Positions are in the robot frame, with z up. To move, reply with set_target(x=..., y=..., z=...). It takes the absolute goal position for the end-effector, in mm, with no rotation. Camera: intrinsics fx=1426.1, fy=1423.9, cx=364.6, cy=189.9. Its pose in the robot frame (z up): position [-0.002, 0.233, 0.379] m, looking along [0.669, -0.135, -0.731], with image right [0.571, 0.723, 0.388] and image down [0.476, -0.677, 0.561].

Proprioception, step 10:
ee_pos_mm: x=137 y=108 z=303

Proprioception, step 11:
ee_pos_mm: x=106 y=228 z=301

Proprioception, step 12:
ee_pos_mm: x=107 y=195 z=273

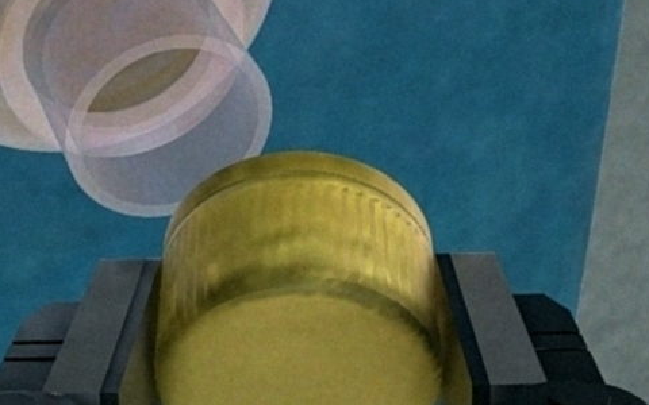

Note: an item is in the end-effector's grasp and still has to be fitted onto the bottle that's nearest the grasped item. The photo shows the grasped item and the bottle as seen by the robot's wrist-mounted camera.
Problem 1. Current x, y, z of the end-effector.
x=107 y=195 z=273

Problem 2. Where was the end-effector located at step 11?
x=106 y=228 z=301

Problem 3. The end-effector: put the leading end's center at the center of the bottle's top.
set_target(x=95, y=193, z=255)
